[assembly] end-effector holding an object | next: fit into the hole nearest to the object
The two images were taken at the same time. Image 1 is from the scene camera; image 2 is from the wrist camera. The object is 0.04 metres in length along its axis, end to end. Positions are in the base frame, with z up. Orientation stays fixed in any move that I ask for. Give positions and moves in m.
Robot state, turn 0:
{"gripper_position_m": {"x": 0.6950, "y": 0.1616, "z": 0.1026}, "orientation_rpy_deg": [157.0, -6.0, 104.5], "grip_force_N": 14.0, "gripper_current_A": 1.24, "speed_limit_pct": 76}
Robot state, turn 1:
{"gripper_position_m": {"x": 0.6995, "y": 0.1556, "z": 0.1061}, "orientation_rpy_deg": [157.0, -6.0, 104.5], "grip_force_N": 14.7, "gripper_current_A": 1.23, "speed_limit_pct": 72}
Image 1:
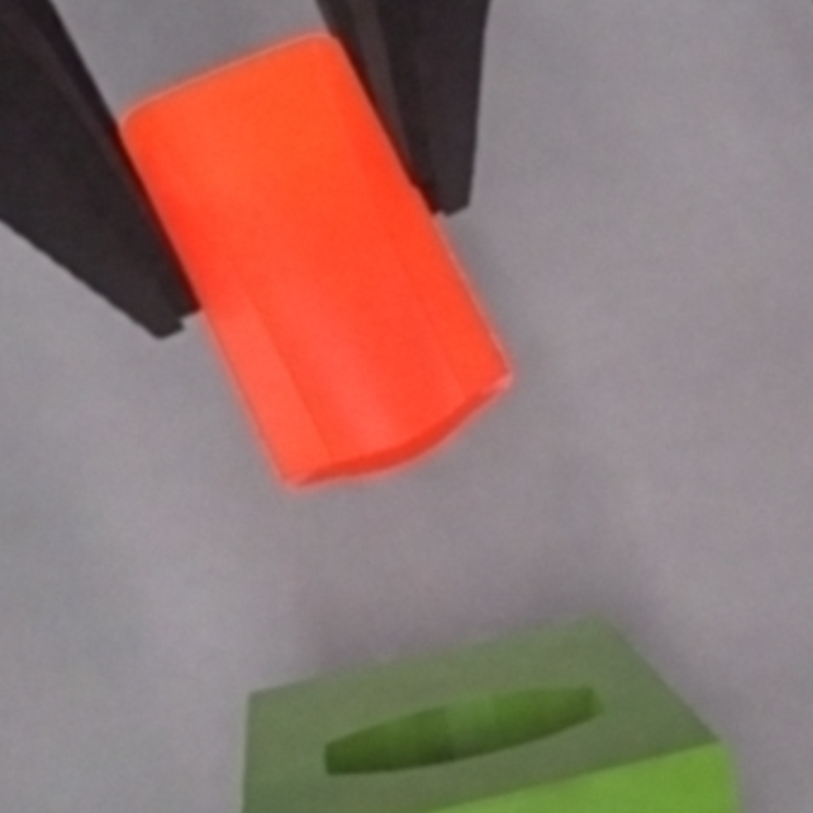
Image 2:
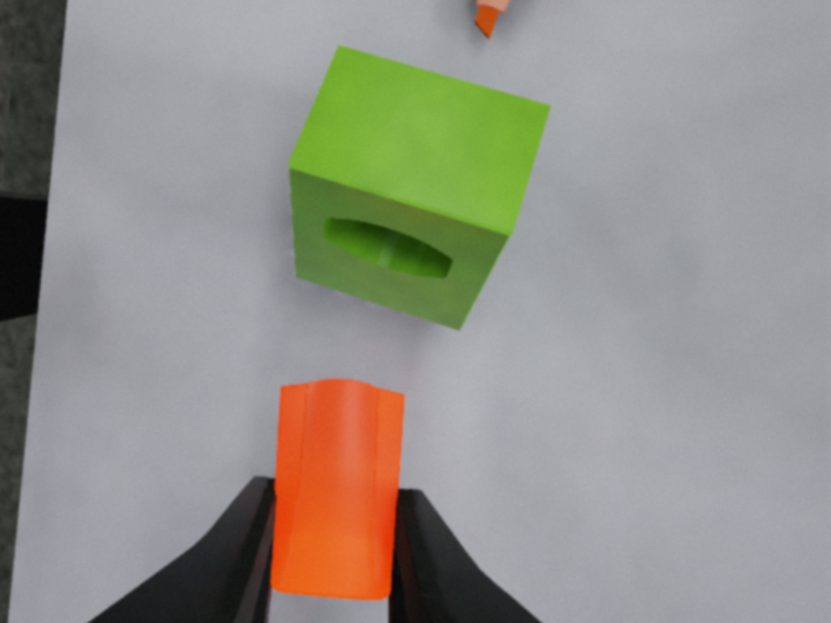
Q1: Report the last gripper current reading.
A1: 1.23 A
